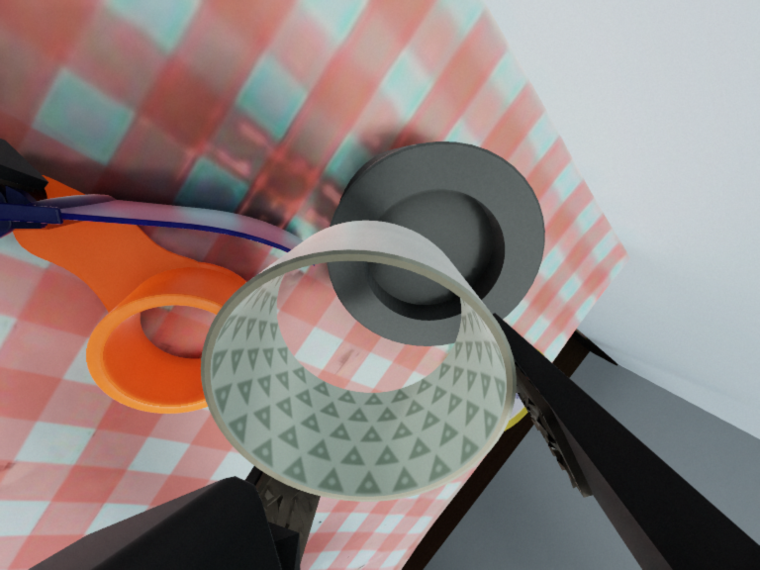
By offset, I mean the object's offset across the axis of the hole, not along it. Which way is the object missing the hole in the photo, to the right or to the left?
It's missing it to the left.
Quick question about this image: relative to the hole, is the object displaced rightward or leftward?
It's displaced leftward.
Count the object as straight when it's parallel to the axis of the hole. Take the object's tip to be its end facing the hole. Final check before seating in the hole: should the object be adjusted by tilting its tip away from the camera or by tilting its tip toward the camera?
It should be adjusted by tilting its tip 6° toward the camera.
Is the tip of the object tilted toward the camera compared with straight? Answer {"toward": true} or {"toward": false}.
{"toward": false}
